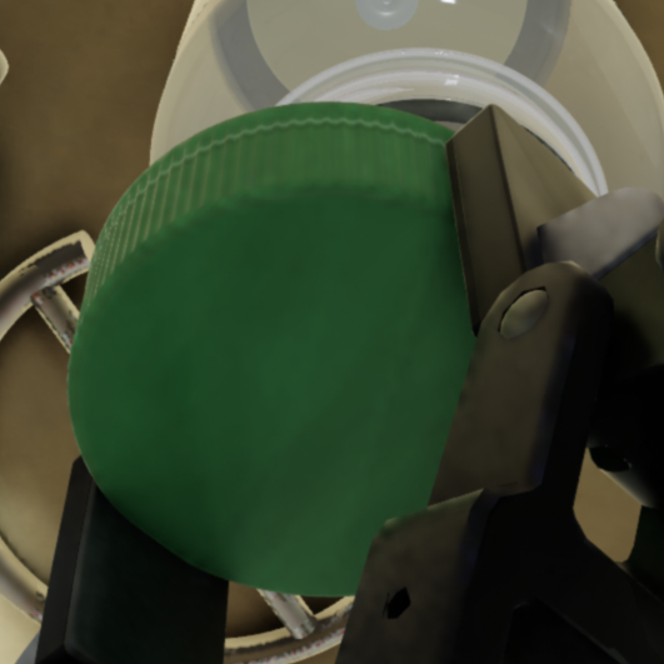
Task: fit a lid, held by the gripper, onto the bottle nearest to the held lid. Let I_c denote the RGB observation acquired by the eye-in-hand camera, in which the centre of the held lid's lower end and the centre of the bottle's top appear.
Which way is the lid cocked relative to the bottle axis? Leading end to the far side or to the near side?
Near side
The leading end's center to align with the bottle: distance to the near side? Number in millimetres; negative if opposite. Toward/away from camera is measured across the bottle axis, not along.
-2.6
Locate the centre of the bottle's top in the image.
(417, 273)
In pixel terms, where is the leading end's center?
(326, 316)
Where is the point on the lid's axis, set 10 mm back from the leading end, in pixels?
(326, 365)
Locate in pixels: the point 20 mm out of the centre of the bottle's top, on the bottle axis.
(425, 341)
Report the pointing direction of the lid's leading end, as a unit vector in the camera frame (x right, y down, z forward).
[0.05, -0.54, 0.84]
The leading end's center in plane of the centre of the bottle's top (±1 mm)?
No
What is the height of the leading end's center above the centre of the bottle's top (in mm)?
17.2 mm
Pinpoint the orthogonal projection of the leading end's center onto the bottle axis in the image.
(424, 331)
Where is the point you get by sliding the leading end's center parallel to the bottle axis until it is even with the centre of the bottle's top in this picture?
(327, 259)
